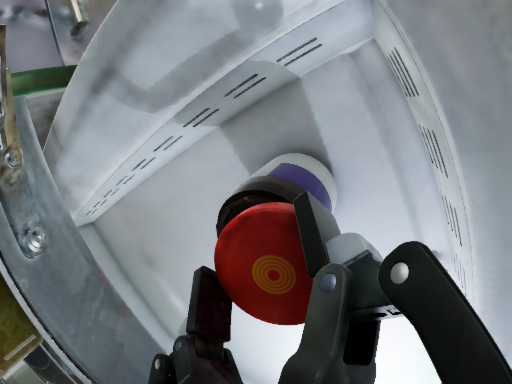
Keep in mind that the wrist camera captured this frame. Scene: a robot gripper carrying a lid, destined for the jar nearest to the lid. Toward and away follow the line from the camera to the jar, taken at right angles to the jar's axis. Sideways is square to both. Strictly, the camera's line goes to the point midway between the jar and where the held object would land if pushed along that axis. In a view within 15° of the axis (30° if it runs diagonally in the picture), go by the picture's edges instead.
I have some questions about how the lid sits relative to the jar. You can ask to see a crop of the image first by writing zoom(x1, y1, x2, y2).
zoom(90, 70, 400, 380)
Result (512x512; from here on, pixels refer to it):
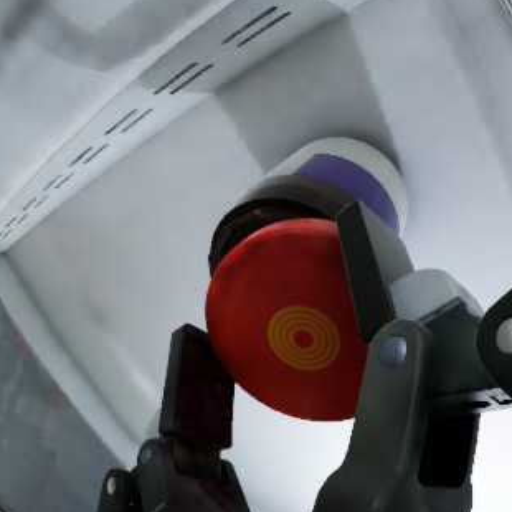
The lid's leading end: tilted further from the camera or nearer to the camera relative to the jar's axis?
further
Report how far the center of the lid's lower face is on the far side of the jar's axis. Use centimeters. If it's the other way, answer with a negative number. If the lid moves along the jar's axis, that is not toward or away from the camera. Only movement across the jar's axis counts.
-1.21
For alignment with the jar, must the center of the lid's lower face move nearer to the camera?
no
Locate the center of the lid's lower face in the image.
(314, 321)
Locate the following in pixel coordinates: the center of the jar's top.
(276, 290)
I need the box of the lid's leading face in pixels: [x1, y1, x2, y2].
[219, 217, 421, 403]
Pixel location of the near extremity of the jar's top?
(312, 230)
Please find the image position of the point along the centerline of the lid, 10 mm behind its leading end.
(304, 337)
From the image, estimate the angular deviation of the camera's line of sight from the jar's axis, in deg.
42 deg
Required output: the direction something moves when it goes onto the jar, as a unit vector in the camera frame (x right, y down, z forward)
[0.41, -0.36, 0.84]
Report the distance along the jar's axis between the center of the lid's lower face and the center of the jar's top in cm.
1.59 cm
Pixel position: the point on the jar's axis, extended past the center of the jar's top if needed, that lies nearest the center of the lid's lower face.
(256, 316)
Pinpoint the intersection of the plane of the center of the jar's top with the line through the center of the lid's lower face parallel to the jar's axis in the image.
(330, 292)
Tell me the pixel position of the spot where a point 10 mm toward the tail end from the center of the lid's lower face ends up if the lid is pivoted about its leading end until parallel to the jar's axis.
(302, 341)
